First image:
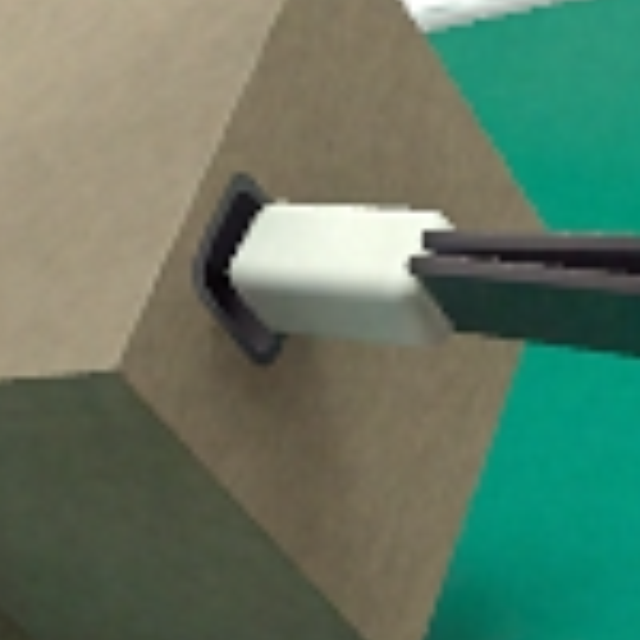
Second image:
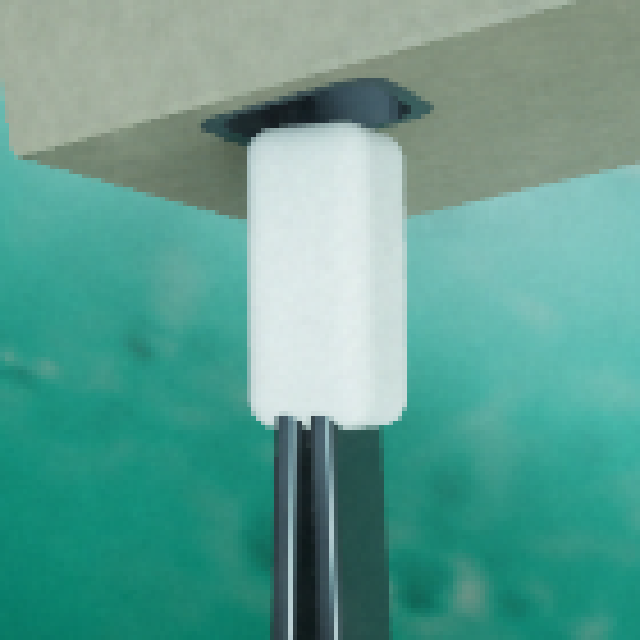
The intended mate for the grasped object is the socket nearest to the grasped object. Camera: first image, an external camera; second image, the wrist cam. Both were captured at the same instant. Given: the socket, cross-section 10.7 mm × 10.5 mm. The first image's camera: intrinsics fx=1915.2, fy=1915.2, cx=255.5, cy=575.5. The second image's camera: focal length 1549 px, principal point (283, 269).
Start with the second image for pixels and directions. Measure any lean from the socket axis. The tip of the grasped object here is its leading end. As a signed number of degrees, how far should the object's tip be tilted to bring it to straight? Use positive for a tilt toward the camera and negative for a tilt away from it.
-5°
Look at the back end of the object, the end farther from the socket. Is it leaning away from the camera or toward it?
Away
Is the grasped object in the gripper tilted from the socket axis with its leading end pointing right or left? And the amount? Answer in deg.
right, 8°
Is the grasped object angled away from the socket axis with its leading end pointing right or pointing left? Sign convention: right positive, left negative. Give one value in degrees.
8
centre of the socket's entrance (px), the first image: (253, 270)
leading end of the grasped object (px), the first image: (263, 267)
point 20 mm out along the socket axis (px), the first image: (459, 246)
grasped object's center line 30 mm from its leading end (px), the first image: (569, 292)
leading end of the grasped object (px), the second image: (325, 130)
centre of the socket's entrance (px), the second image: (319, 117)
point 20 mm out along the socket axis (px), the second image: (369, 424)
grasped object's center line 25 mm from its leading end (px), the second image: (330, 521)
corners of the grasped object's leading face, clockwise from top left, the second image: (238, 126), (359, 115), (410, 134), (295, 143)
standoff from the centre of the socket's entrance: 0.9 mm
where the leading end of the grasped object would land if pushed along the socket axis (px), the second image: (323, 116)
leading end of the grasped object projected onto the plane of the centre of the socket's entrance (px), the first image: (254, 268)
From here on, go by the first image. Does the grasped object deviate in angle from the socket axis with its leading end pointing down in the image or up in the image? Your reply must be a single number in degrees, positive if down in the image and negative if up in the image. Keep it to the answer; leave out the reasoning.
-8
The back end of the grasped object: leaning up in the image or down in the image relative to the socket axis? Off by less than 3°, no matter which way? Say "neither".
down
